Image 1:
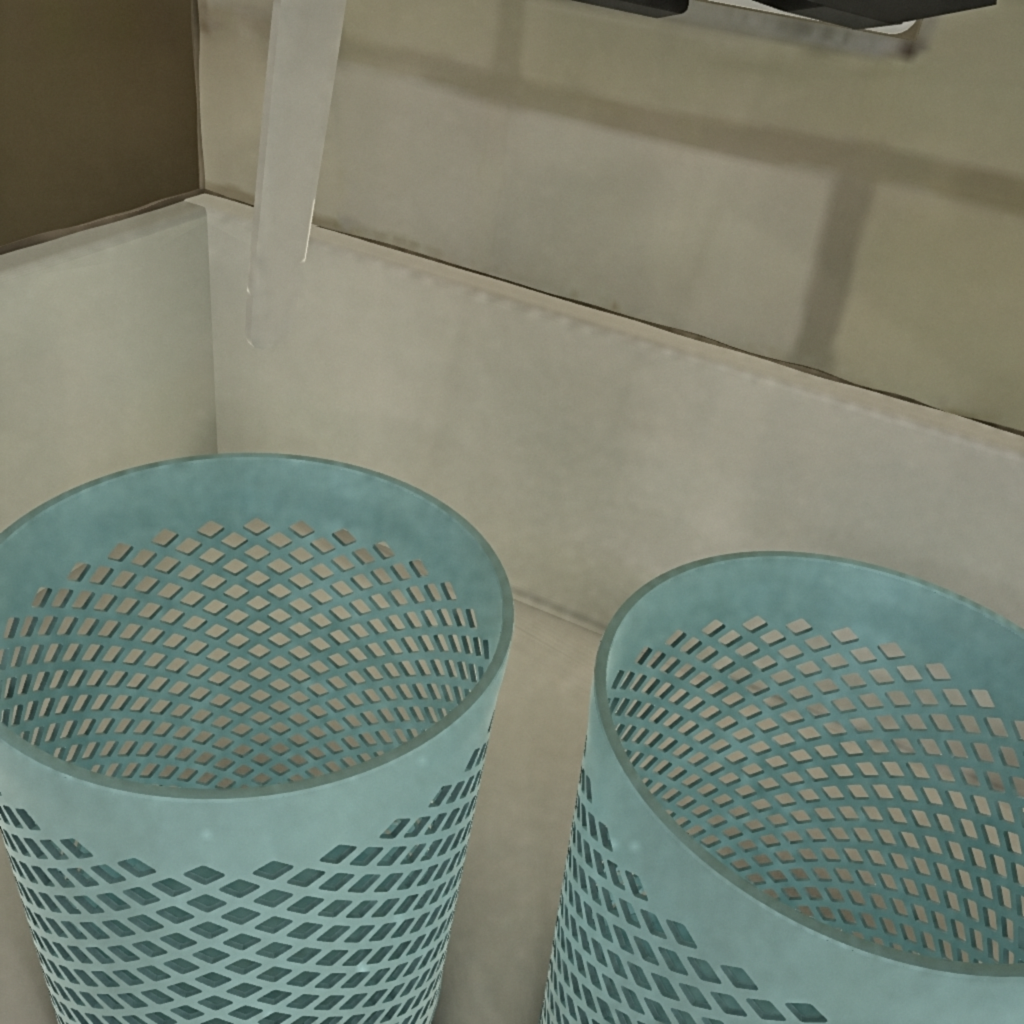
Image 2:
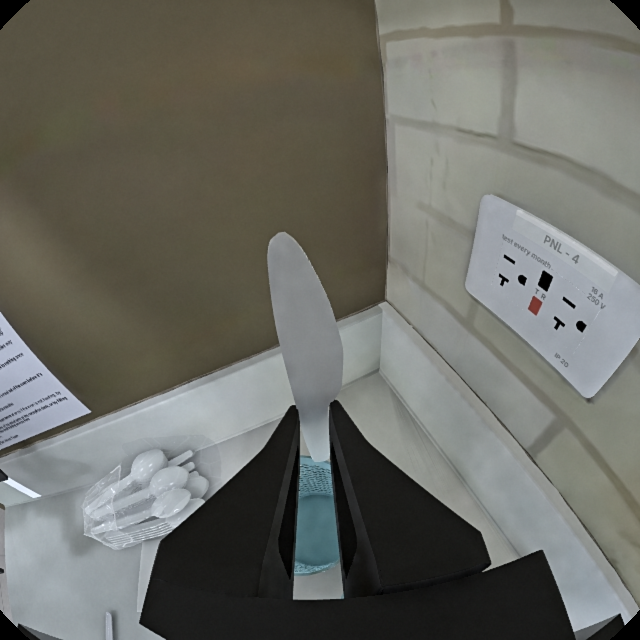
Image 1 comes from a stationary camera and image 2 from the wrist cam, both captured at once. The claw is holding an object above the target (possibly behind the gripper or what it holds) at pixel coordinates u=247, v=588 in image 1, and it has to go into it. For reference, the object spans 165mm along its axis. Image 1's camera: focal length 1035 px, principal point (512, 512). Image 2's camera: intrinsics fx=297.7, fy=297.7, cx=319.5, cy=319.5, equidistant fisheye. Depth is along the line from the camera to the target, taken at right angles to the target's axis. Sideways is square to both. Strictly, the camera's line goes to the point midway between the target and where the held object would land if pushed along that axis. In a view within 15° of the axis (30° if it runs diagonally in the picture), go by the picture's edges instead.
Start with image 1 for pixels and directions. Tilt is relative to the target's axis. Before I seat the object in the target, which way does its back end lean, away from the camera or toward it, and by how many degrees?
Toward the camera, by 4 degrees.

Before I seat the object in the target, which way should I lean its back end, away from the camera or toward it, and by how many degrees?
Away from the camera, by 4 degrees.

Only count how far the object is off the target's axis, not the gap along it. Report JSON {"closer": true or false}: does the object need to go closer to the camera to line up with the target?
{"closer": true}

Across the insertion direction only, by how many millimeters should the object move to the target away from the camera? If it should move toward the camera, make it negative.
-37.1 mm

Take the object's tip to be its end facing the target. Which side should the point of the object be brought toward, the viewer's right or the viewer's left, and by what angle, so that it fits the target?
The viewer's right, 7°

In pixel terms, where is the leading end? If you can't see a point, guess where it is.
(266, 345)

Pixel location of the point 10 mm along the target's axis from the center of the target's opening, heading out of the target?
(245, 540)

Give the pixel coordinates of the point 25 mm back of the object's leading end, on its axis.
(284, 218)

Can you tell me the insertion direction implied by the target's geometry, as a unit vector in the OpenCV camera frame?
[-0.12, 0.83, 0.54]

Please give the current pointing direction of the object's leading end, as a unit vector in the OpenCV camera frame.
[-0.25, 0.79, 0.56]

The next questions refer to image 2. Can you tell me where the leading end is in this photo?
(321, 460)

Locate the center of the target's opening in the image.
(296, 513)

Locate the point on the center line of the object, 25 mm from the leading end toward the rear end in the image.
(320, 450)

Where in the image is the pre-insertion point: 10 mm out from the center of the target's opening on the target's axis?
(294, 511)

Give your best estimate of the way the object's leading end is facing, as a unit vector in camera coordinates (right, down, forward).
[0.03, 0.63, 0.77]

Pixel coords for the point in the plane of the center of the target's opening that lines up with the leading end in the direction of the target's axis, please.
(325, 472)

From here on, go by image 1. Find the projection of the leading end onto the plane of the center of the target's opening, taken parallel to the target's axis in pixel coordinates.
(268, 473)
